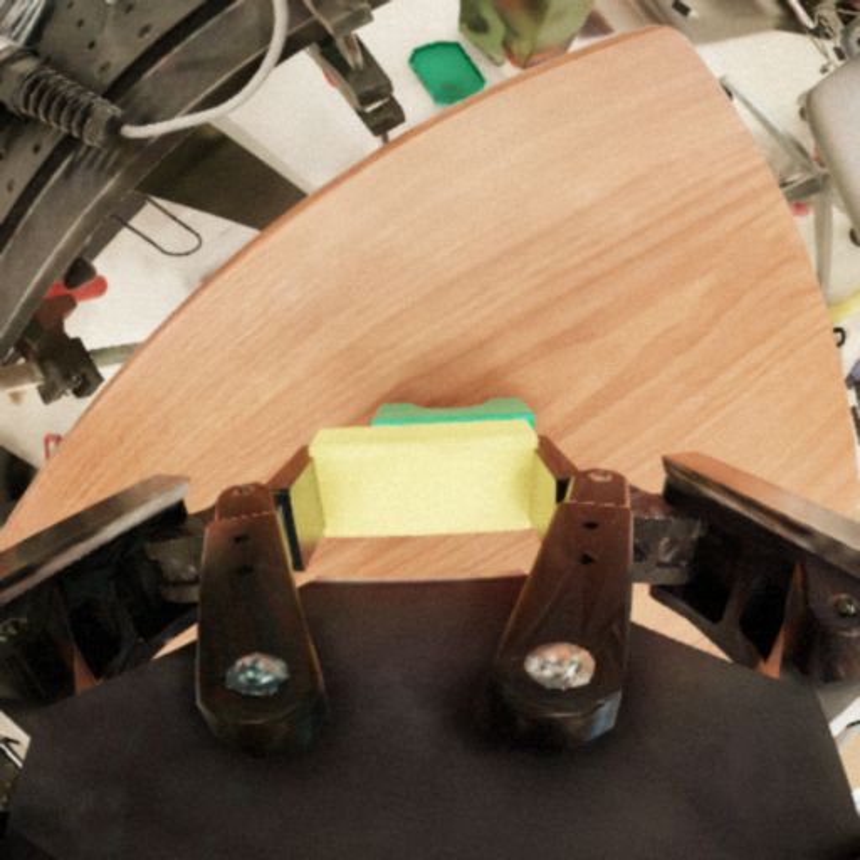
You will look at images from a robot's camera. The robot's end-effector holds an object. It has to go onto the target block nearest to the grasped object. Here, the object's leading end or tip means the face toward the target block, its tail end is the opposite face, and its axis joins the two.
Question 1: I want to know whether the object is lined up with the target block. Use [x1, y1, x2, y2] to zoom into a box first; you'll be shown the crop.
[240, 260, 610, 630]
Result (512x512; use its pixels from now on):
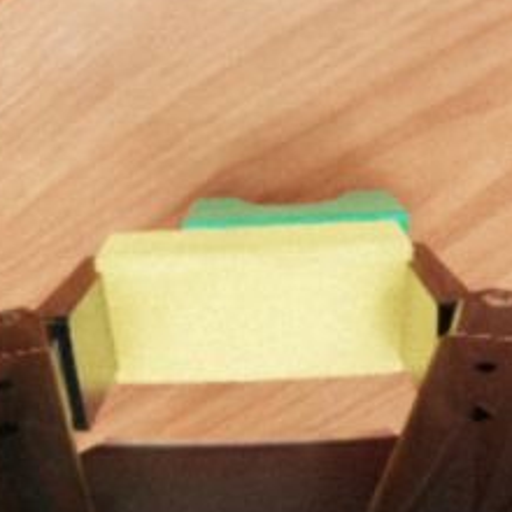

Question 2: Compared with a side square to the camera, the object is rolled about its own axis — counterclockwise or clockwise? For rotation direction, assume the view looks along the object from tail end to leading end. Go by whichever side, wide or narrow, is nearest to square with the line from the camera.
counterclockwise

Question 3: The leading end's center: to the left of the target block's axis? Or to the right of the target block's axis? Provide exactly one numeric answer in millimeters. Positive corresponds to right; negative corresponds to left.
-10.1

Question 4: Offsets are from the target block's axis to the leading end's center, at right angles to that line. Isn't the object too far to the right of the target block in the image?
No

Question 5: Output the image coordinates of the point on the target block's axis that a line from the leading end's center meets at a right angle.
(303, 319)

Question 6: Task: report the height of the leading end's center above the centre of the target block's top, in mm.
33.3

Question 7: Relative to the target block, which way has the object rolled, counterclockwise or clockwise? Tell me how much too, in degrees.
1° clockwise

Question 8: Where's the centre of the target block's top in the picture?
(297, 269)

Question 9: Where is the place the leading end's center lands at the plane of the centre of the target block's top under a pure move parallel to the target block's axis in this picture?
(258, 242)

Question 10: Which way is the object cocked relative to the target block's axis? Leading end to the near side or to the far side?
near side

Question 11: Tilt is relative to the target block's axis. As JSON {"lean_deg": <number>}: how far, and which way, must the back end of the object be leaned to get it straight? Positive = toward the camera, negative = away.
{"lean_deg": 6}

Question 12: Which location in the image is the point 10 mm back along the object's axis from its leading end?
(255, 309)

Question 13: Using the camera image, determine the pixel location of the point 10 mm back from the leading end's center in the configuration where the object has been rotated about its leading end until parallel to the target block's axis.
(254, 305)

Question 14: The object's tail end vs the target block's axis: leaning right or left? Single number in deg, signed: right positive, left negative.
1

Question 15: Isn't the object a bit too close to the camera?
Yes
